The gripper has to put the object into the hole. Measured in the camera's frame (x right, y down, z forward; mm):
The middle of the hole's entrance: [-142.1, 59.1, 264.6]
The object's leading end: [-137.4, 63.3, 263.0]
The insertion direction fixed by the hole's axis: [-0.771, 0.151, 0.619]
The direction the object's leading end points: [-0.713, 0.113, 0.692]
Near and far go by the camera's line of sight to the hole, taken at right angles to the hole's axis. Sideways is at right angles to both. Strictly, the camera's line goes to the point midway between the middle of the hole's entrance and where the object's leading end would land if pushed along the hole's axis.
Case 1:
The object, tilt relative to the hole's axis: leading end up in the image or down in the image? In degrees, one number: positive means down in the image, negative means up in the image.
-3

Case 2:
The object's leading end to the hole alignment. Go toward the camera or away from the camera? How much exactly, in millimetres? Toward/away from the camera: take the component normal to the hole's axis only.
toward, 2.4 mm

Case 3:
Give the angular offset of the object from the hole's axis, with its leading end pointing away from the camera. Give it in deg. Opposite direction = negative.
5

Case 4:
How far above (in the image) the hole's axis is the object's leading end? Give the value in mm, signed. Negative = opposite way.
-4.5
